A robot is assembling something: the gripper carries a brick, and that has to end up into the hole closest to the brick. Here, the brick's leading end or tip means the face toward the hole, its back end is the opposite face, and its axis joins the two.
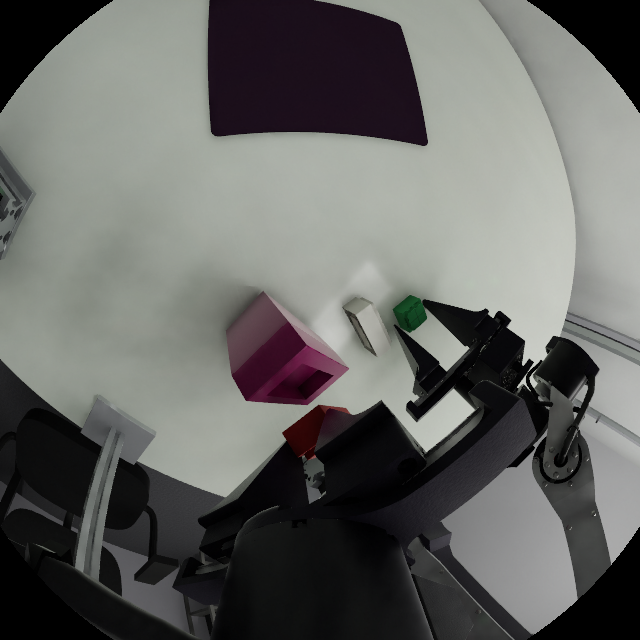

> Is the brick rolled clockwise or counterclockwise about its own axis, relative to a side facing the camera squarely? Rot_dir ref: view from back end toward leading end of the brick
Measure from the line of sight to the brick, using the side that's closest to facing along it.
Counterclockwise
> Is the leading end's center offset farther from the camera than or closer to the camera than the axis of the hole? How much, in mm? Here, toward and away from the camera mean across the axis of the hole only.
Unclear from this view: probably between 7.0 mm closer and 3.0 mm farther. I'd look again from closer, or from another side.
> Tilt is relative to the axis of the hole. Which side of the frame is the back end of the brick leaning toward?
Left
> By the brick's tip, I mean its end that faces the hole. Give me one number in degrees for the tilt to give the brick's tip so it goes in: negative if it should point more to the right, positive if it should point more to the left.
+2°
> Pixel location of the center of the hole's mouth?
[304, 384]
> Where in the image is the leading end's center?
[318, 419]
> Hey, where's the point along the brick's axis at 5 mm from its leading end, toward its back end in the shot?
[321, 424]
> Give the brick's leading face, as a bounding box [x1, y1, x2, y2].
[281, 404, 346, 432]
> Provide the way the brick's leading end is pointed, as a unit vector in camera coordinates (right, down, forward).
[-0.55, -0.67, 0.49]
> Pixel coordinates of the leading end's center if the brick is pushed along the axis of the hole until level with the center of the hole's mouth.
[297, 390]
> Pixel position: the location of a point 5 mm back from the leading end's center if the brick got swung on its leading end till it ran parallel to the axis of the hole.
[322, 424]
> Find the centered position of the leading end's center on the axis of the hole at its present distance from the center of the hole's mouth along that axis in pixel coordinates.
[325, 413]
